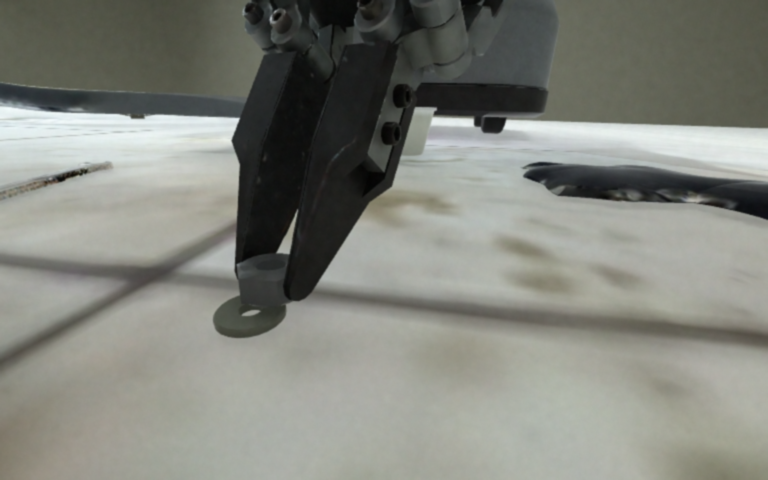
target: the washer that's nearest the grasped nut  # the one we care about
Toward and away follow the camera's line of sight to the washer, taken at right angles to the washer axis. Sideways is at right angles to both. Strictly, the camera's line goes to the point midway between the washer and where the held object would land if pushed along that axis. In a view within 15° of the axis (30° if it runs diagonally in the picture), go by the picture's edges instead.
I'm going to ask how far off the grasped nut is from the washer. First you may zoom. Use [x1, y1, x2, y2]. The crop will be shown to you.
[160, 210, 360, 410]
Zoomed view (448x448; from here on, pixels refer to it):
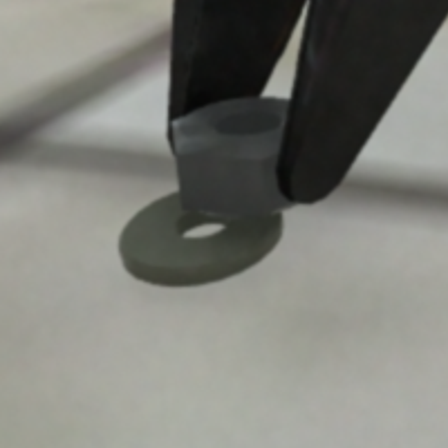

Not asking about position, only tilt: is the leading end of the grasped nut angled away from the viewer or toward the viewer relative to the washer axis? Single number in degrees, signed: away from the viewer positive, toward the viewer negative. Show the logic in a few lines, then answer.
Leading end at (254, 186)
10 mm back along its center line: (247, 102)
If it were straight, that would be at (244, 104)
The difference has a component of 2.4 px away from the viewer
At about 3.89 px/mm, that's 2.4 / 3.89 = 0.6 mm
Its back end leans asin(0.6 / 10) = 3° that way, so its leading end points toward the viewer
Final answer: -3

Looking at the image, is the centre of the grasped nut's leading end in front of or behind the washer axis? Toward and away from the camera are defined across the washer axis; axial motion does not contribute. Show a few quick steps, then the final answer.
Leading end at (254, 186), washer at (202, 221)
Gap along the axis ≈ 1.3 mm
Pushed straight on, it lands at (255, 196)
Its miss has a component of 14.9 px away from the viewer
Scale that way ≈ 4.92 px/mm
Offset = 14.9 / 4.92 = 3.0 mm
Final answer: behind

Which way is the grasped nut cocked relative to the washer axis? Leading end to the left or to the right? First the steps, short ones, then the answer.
Leading end at (254, 186)
10 mm back along its center line: (247, 102)
If it were straight, that would be at (244, 104)
The difference has a component of 3.8 px to the right
At about 10.03 px/mm, that's 3.8 / 10.03 = 0.4 mm
Its back end leans asin(0.4 / 10) = 2° that way, so its leading end points to the left
Final answer: left

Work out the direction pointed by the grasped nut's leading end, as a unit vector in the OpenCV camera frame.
[-0.04, 0.95, 0.31]

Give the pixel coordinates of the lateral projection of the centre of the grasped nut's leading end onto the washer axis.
(201, 211)
